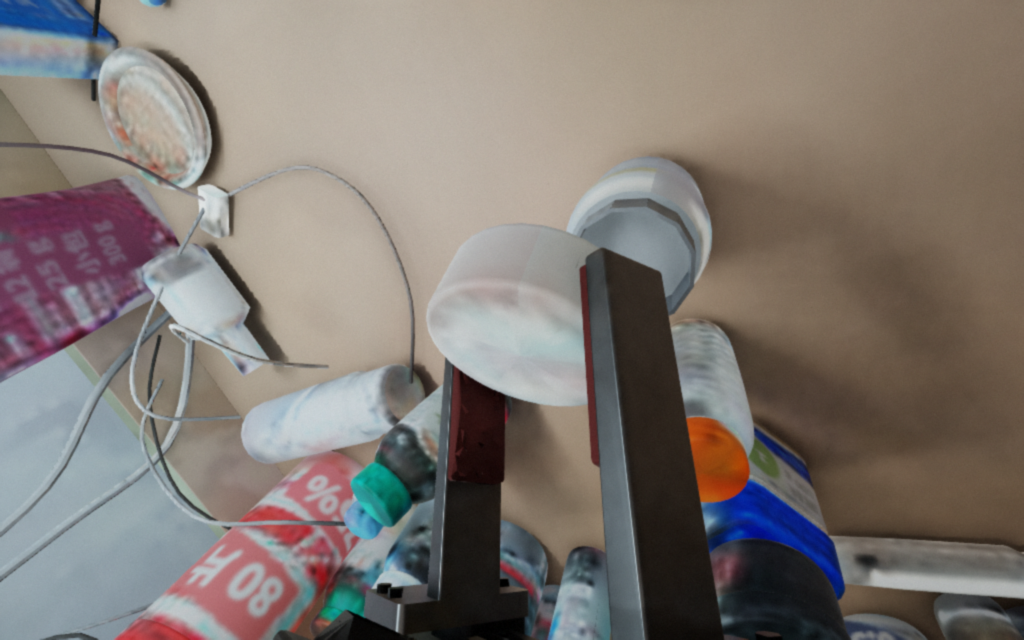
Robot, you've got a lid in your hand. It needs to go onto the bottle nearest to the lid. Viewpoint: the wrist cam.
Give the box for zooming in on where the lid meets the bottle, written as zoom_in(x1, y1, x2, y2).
zoom_in(340, 60, 760, 480)
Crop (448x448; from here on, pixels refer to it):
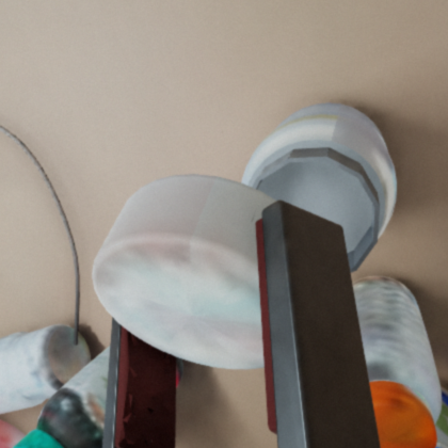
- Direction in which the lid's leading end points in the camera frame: [0.30, -0.77, 0.56]
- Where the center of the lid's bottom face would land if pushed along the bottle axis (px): (250, 200)
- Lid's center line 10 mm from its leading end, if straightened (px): (205, 267)
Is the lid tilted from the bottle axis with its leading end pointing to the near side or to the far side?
Near side
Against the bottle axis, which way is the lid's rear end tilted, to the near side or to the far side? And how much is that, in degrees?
26° to the far side
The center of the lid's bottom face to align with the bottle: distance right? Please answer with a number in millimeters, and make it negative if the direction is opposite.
20.6
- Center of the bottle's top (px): (307, 224)
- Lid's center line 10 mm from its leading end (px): (204, 282)
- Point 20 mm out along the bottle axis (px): (301, 246)
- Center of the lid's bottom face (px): (215, 251)
